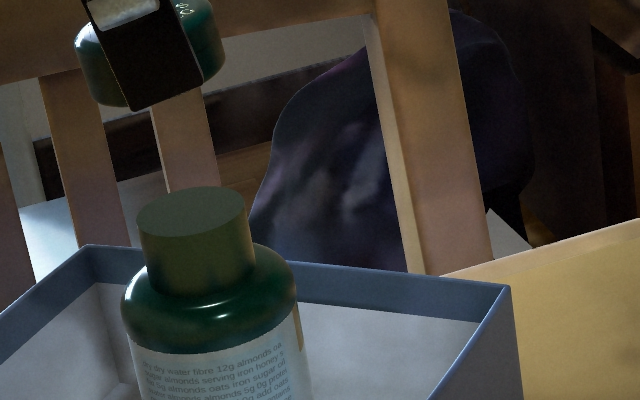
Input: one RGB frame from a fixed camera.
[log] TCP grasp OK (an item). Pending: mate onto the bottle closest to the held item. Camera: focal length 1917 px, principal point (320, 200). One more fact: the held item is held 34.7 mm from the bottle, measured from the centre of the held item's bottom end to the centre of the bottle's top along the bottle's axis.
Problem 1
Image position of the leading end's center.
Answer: (158, 77)

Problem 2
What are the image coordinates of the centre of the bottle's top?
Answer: (190, 210)

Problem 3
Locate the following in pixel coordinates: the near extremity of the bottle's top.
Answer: (195, 234)

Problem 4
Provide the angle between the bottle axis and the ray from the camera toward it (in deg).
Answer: 65.0

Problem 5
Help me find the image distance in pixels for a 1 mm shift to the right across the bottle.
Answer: 3.6

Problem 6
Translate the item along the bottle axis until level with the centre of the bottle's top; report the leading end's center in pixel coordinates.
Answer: (181, 187)

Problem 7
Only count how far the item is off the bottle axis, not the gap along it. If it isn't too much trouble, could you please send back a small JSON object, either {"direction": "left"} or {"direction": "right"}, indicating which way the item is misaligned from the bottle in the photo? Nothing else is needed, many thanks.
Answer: {"direction": "left"}

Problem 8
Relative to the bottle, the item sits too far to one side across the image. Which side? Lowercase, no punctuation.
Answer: left

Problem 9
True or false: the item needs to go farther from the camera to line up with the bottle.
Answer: False

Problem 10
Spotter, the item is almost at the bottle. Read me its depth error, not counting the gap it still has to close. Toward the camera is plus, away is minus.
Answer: -17 mm
